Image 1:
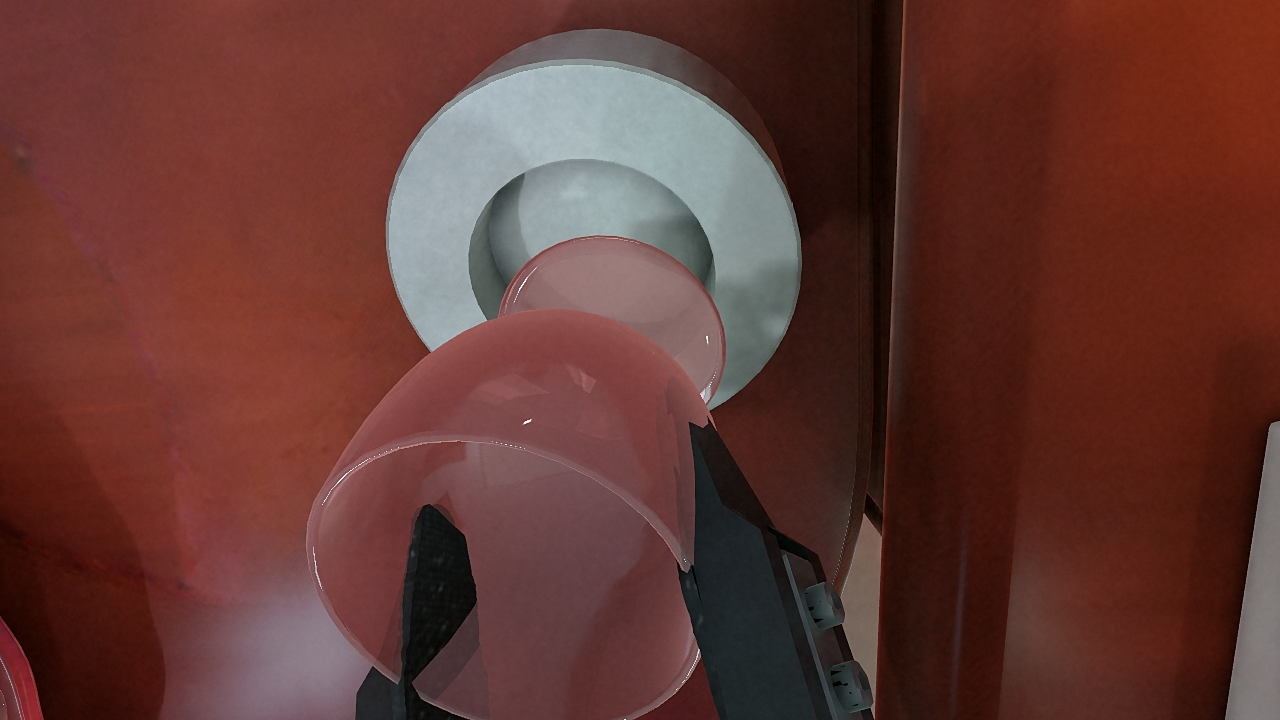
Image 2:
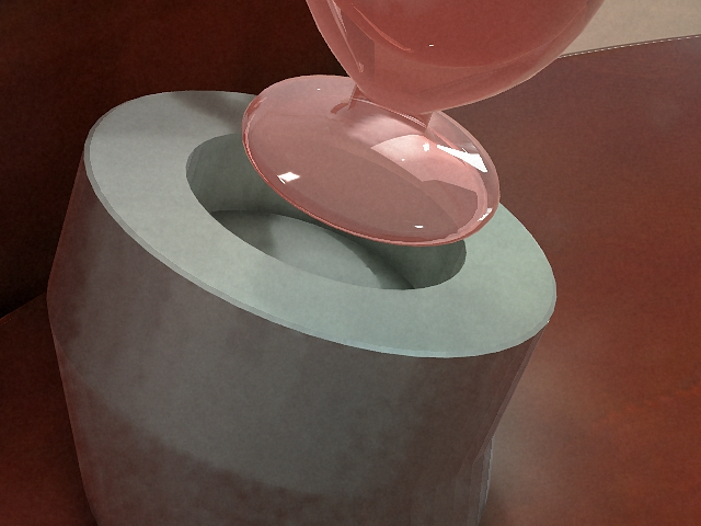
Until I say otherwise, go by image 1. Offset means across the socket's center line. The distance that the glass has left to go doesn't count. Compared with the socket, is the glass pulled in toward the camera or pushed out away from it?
Pushed out

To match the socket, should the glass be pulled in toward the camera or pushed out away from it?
Pulled in

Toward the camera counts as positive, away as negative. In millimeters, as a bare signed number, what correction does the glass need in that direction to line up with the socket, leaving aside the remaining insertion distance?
13.7

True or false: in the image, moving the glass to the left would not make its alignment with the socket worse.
True

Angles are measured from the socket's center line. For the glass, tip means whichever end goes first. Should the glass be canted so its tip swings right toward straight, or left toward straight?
Left

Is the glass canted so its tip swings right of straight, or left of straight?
Right

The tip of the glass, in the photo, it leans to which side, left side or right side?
right

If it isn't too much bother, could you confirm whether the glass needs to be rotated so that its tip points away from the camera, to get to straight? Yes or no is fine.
No

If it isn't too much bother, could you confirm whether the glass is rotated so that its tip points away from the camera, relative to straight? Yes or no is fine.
Yes

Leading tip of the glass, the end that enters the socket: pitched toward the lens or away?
Away
